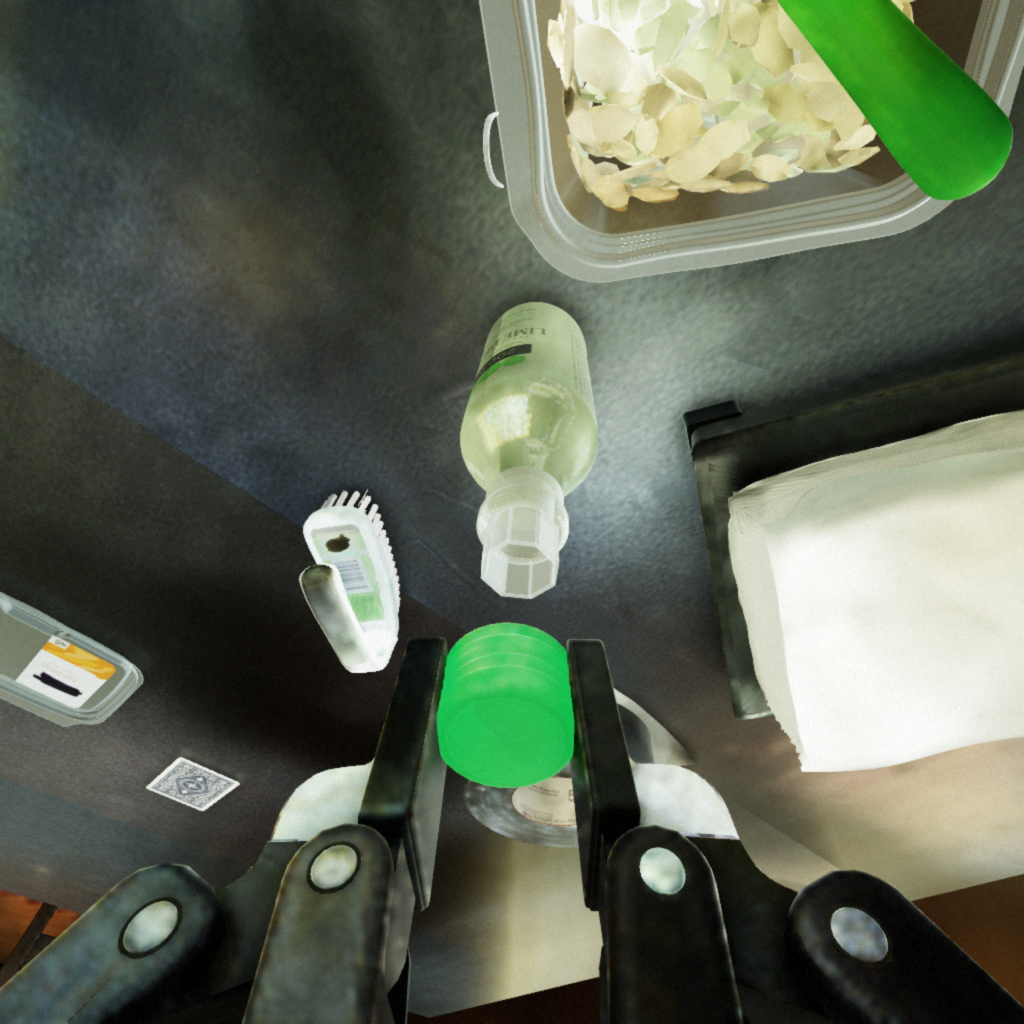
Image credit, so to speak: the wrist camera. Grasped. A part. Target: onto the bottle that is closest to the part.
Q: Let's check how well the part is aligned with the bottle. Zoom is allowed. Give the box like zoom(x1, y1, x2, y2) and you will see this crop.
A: zoom(290, 420, 660, 790)
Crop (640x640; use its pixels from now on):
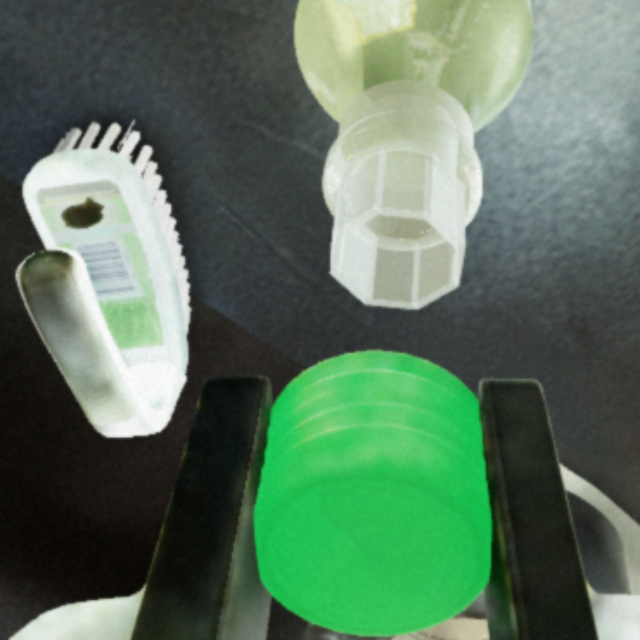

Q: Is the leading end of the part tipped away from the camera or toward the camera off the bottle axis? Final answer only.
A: Away

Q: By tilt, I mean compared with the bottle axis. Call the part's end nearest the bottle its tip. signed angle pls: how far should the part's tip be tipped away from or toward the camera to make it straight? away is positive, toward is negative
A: -9.6°

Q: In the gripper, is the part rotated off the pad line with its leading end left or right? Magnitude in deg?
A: Right, 1.3°

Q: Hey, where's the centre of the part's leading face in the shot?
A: (379, 430)

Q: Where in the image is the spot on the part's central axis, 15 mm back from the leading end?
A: (373, 534)

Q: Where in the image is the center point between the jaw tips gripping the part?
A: (374, 441)

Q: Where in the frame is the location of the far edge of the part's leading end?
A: (373, 509)

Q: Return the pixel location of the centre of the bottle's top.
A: (396, 260)

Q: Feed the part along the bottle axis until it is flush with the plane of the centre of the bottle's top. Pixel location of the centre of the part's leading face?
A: (393, 251)

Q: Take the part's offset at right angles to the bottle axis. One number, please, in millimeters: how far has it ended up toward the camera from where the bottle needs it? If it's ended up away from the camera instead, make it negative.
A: +2 mm

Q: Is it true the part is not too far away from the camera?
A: Yes

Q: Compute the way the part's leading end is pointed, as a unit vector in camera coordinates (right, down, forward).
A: [0.03, -0.44, 0.90]

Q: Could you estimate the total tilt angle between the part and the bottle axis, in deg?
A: 9.6°
